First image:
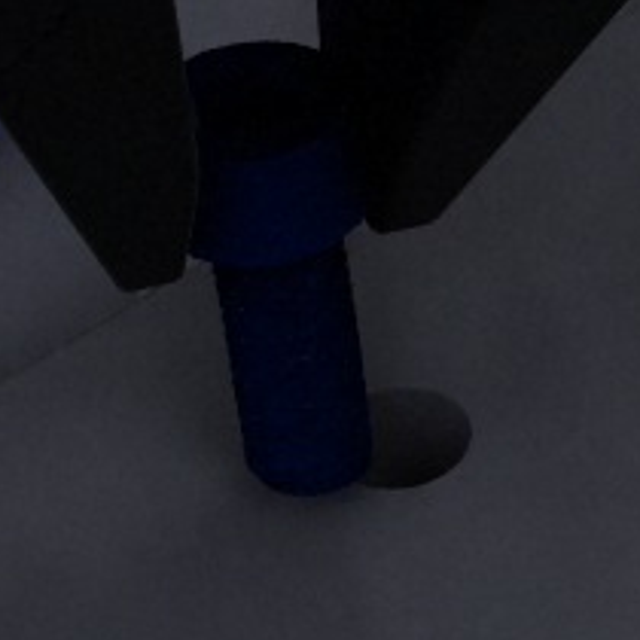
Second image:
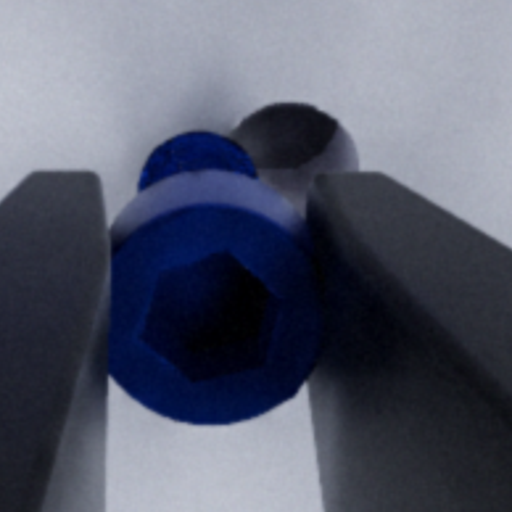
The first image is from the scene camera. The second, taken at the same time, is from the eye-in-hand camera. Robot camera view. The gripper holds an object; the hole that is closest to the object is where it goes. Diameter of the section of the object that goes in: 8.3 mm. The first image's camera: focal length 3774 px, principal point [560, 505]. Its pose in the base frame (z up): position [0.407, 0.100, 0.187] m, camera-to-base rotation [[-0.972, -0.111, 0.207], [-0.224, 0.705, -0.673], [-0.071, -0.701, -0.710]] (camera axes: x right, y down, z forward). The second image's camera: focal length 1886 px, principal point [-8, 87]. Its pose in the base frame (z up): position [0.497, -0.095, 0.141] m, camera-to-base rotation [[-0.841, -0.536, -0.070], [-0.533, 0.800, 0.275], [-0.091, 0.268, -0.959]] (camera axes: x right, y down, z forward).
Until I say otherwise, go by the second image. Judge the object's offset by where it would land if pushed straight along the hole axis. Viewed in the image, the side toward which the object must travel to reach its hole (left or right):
Right
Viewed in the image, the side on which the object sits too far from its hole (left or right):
Left
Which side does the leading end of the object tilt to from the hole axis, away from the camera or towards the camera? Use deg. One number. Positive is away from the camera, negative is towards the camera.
+4
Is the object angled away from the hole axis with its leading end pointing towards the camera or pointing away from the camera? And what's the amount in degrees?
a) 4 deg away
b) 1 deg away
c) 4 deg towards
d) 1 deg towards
a
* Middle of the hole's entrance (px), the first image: [398, 435]
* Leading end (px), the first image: [310, 456]
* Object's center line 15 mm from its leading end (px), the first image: [279, 272]
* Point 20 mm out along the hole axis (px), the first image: [365, 201]
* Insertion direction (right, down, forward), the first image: [0.07, 0.70, 0.71]
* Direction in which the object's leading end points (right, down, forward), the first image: [0.08, 0.75, 0.66]
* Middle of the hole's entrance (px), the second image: [289, 169]
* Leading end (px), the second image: [198, 187]
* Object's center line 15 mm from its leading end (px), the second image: [205, 250]
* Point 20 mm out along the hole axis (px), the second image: [309, 275]
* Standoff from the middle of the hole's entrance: 1.4 mm
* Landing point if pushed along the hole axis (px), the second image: [198, 180]
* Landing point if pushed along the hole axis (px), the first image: [312, 472]
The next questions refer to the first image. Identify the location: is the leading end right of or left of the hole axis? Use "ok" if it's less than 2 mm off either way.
Left
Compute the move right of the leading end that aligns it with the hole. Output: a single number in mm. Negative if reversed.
+5.8
